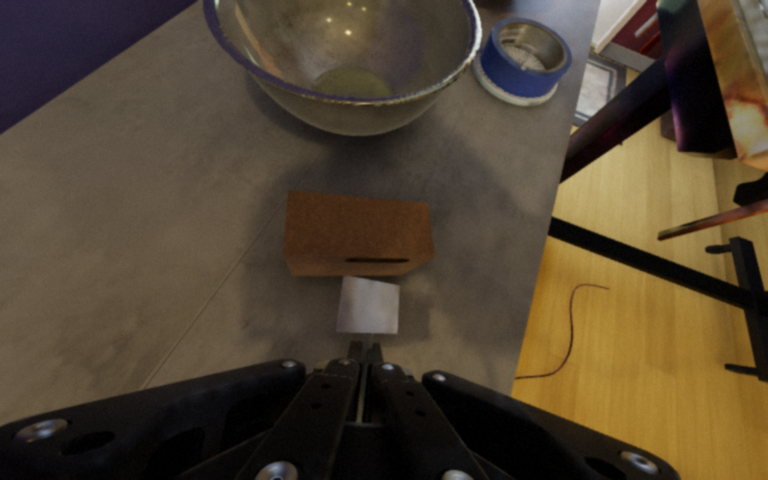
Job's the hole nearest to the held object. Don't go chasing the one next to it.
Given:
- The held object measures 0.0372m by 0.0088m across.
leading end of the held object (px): [373, 281]
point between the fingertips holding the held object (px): [363, 361]
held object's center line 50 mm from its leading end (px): [364, 384]
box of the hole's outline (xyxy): [344, 258, 409, 262]
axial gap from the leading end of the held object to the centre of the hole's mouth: 12.0 mm
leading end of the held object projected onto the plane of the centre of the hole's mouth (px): [372, 260]

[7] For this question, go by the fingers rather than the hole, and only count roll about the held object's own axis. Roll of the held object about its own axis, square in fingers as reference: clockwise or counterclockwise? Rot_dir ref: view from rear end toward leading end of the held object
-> clockwise

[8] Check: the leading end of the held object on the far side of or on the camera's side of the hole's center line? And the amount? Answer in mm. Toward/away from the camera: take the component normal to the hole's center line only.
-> Can't tell exactly from this view: probably between 6.0 mm to the camera's side and 5.0 mm to the far side. A closer look or another angle would help.

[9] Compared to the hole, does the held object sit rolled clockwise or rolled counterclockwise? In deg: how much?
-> clockwise, 24°

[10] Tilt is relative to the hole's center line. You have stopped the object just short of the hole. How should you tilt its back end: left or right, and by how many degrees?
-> Right, 8°
